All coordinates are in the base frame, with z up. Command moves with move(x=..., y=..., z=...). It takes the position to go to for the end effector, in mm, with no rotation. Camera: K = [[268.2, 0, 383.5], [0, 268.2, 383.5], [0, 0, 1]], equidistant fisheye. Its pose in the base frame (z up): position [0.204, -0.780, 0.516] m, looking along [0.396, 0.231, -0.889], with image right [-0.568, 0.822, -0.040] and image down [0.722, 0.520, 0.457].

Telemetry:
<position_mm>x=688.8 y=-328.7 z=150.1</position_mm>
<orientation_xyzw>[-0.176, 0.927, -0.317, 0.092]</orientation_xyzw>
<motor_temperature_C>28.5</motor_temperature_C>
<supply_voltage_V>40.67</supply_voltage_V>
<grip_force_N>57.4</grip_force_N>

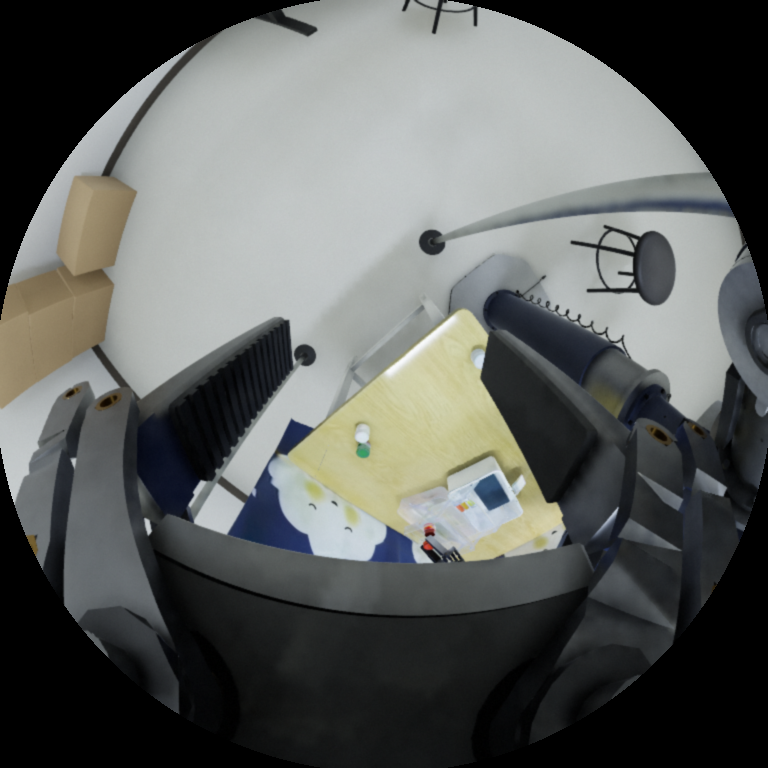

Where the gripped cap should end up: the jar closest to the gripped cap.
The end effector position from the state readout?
x=688.8 y=-328.7 z=150.1
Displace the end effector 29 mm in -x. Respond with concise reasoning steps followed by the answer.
Now at x=688.8 y=-328.7 z=150.1
Move by x=-29.0 y=0.0 z=0.0
x: 688.8 - 29.0 = 659.8
y: -328.7 + 0.0 = -328.7
z: 150.1 + 0.0 = 150.1
=> move(x=659.8, y=-328.7, z=150.1)
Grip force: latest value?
57.4 N
